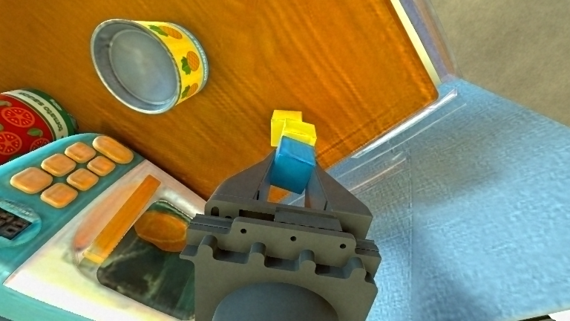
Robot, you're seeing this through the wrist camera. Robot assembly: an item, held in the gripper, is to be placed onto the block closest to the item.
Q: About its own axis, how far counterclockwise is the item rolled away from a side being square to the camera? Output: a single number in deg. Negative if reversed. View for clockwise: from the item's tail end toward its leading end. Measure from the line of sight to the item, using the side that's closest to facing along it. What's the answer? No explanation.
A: -17
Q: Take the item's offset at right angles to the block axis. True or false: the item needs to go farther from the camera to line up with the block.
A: False
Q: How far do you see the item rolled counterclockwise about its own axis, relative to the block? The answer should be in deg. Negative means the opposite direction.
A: -8
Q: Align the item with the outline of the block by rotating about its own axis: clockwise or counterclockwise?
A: counterclockwise
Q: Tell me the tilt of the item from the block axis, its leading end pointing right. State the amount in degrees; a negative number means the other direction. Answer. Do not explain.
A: 0
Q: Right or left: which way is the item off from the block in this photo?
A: It's off to the left.
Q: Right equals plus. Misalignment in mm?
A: -2.4 mm
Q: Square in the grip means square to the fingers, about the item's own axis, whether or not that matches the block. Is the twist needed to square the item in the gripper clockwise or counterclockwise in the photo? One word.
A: counterclockwise
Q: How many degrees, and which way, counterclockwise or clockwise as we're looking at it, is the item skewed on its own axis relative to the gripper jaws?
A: 12 degrees clockwise
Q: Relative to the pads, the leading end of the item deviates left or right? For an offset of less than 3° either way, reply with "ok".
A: ok
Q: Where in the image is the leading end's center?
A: x=292, y=154
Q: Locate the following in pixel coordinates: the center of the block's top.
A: x=295, y=150
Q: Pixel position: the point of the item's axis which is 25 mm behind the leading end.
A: x=291, y=171
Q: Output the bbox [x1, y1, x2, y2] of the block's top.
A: [275, 130, 317, 168]
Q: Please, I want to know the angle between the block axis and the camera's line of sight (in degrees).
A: 29°
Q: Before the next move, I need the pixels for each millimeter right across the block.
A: 1.2
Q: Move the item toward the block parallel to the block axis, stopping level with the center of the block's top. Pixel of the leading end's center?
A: x=292, y=152
